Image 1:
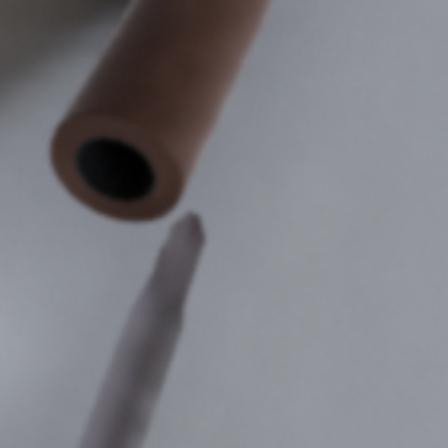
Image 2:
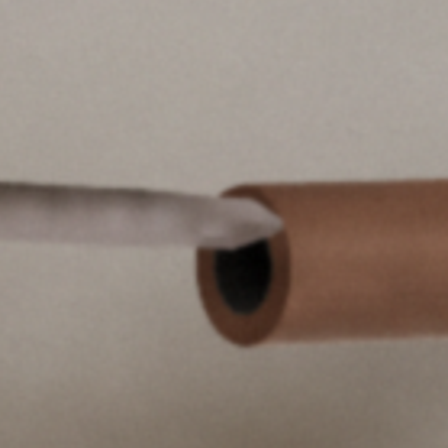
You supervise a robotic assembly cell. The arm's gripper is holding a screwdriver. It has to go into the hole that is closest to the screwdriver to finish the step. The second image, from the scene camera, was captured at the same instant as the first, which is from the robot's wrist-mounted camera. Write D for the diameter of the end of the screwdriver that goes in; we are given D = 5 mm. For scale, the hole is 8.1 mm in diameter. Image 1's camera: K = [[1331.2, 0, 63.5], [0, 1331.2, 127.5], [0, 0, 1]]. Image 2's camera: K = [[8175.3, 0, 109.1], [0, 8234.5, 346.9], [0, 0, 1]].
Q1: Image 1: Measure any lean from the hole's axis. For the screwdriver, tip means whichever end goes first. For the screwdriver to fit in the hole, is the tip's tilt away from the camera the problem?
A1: Yes
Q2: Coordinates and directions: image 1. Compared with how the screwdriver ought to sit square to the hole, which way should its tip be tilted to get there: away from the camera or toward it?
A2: Toward it
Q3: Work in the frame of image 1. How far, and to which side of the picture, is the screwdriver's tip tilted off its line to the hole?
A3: 2.9° to the left
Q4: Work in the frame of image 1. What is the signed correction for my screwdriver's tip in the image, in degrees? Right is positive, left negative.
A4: 2.9°
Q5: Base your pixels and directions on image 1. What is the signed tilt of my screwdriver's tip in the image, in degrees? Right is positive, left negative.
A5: -2.9°
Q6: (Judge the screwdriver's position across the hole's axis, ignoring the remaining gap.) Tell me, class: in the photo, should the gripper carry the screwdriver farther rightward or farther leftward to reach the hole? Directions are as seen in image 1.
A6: It should carry it farther leftward.
